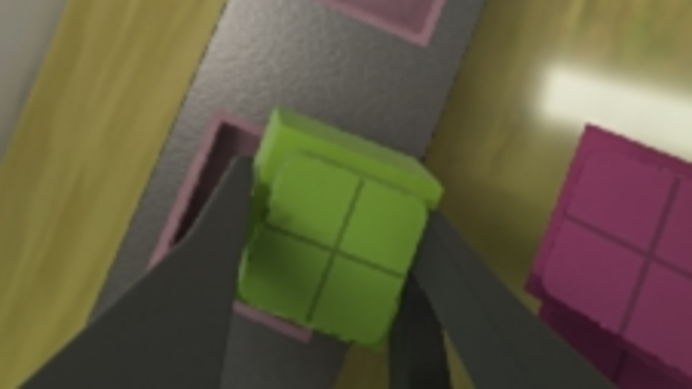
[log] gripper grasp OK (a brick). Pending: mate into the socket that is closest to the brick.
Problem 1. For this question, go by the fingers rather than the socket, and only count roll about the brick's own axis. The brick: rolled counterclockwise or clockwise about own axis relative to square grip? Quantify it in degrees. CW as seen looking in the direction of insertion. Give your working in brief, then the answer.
Across its leading end, its midline runs from (247, 176) to (388, 230)
Square in the fingers, that would run from (244, 187) to (392, 219)
So it's rolled about 9° clockwise
Answer: clockwise, 9 degrees

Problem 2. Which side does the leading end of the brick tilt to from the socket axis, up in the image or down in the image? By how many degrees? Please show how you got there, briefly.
Leading end at (318, 203)
20 mm back along its center line: (331, 241)
If it were straight, that would be at (325, 229)
The difference has a component of 11.6 px down in the image
At about 5.85 px/mm, that's 11.6 / 5.85 = 2.0 mm
Its rear end leans asin(2.0 / 20) = 6° that way, so its leading end points up in the image
Answer: up, 6 degrees

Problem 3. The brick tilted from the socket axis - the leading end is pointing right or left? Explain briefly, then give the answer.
Leading end at (318, 203)
20 mm back along its center line: (331, 241)
If it were straight, that would be at (325, 229)
The difference has a component of 6.2 px right
At about 5.65 px/mm, that's 6.2 / 5.65 = 1.1 mm
Its rear end leans asin(1.1 / 20) = 3° that way, so its leading end points left
Answer: left

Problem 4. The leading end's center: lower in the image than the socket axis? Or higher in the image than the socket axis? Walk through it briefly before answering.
Leading end at (318, 203), socket at (261, 223)
Gap along the axis ≈ 12.0 mm
Pushed straight in, it lands at (315, 191)
Its miss has a component of 31.9 px up in the image
Scale that way ≈ 4.55 px/mm
Offset = 31.9 / 4.55 = 7.0 mm
Answer: higher
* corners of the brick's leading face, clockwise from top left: (276, 104), (416, 159), (361, 301), (219, 248)
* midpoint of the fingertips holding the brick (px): (323, 197)
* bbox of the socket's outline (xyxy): [158, 119, 362, 330]
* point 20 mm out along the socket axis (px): (257, 250)
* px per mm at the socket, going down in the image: 4.6
